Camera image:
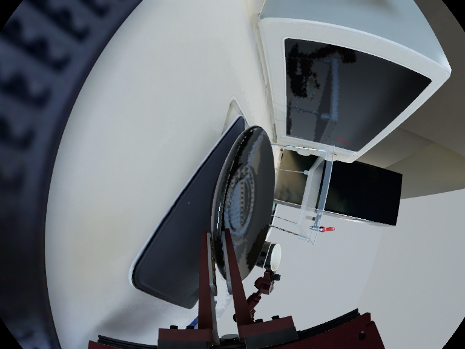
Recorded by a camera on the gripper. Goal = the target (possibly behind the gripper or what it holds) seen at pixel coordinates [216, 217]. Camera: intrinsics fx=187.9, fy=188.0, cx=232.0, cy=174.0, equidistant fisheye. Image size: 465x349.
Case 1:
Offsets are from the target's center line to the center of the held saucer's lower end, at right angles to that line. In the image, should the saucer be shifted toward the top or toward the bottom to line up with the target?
Toward the bottom

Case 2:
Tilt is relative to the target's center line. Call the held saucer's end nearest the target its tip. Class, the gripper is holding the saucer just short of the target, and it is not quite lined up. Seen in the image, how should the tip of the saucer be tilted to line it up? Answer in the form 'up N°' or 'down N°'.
up 5°

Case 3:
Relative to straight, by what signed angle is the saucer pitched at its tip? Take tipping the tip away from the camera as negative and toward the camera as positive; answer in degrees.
-9°

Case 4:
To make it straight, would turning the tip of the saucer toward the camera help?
Yes

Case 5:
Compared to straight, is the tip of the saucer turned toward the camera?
No
